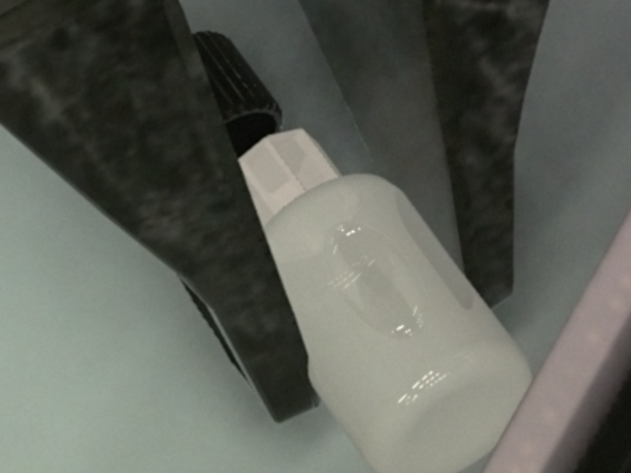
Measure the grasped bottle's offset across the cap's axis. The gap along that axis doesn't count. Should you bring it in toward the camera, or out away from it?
Out away from it

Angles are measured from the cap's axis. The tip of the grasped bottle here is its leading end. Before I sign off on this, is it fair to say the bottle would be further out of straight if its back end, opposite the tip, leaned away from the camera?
No

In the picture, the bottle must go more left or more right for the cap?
More left
